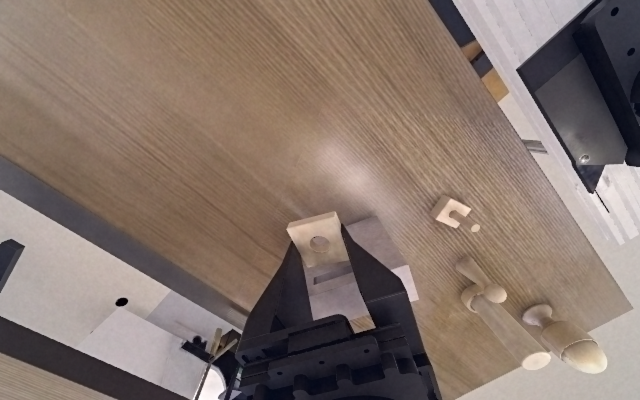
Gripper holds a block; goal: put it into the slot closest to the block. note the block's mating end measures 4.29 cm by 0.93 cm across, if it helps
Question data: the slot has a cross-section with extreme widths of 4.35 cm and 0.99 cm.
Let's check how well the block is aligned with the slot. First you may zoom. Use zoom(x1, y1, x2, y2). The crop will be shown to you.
zoom(290, 200, 400, 310)
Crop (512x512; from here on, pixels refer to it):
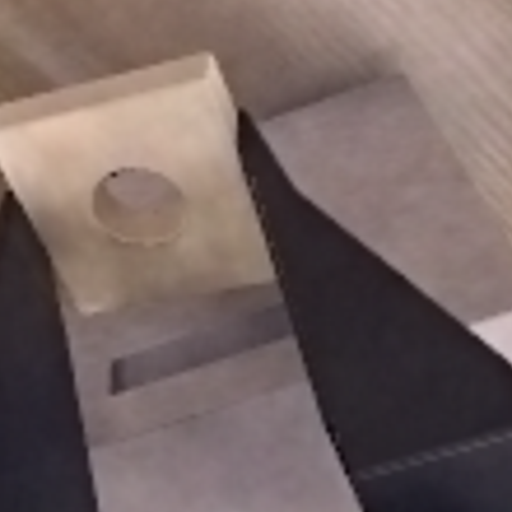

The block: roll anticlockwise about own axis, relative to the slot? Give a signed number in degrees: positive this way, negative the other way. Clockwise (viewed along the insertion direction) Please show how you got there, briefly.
Across its leading end, its midline runs from (85, 299) to (292, 262)
Matched to the slot, that would run from (83, 315) to (290, 247)
So it's rolled about 11° clockwise
Final answer: -11

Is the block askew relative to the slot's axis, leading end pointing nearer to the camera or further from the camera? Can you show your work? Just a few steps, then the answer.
Leading end at (185, 281)
30 mm back along its center line: (128, 161)
If it were straight, that would be at (125, 155)
The difference has a component of 5.6 px nearer to the camera
At about 2.58 px/mm, that's 5.6 / 2.58 = 2.2 mm
Its tail end leans asin(2.2 / 30) = 4° that way, so its leading end points further from the camera
Final answer: further

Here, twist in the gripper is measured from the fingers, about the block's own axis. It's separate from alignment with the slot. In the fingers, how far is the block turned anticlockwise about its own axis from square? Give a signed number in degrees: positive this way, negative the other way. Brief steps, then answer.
Across its leading end, its midline runs from (85, 299) to (292, 262)
Square in the fingers, that would run from (83, 314) to (290, 248)
So it's rolled about 10° clockwise
Final answer: -10

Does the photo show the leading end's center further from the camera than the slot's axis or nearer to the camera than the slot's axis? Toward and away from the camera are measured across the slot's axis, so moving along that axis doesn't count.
further

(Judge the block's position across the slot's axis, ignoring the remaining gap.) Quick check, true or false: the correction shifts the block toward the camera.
True
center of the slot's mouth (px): (211, 344)
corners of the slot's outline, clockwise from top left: (110, 361), (312, 292), (321, 326), (109, 397)
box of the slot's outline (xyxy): [109, 292, 321, 397]
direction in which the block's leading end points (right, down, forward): [0.36, 0.84, 0.40]
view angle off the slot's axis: 51°
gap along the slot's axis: 14.2 mm
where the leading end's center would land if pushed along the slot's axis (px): (211, 336)
